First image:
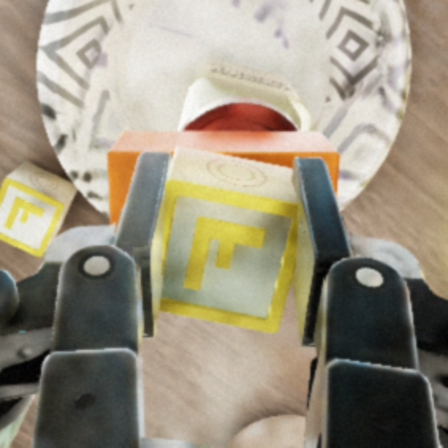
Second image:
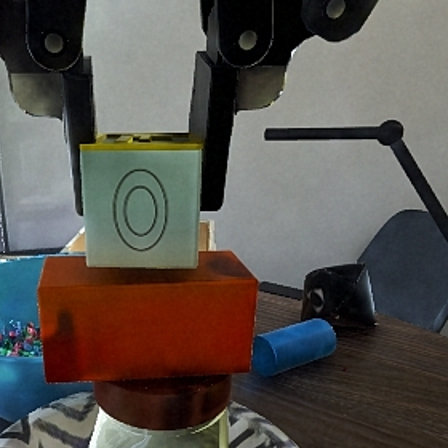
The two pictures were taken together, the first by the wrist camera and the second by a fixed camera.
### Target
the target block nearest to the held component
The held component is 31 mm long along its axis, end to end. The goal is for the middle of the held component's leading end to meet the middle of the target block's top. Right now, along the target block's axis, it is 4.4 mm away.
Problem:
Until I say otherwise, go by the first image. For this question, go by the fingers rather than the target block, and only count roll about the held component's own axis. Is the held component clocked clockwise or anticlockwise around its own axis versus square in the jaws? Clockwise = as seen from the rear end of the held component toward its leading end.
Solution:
clockwise
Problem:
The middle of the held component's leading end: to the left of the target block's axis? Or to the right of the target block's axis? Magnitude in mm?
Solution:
right, 0.3 mm
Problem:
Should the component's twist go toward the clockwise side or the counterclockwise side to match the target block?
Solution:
counterclockwise
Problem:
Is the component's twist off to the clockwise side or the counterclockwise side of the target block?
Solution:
clockwise
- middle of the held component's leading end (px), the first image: [222, 211]
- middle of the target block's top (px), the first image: [221, 206]
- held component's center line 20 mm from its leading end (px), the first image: [223, 240]
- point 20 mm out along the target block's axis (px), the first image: [222, 233]
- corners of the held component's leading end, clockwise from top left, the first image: [176, 144], [294, 167], [266, 273], [156, 251]
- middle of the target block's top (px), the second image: [144, 266]
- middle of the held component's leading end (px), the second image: [145, 251]
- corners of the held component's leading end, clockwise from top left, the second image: [102, 237], [196, 238], [197, 269], [84, 267]
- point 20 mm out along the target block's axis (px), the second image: [144, 197]
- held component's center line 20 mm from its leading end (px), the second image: [144, 180]
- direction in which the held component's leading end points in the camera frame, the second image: [0.02, 0.92, 0.40]
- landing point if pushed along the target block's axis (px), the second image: [145, 266]
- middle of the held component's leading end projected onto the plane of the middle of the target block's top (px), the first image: [222, 205]
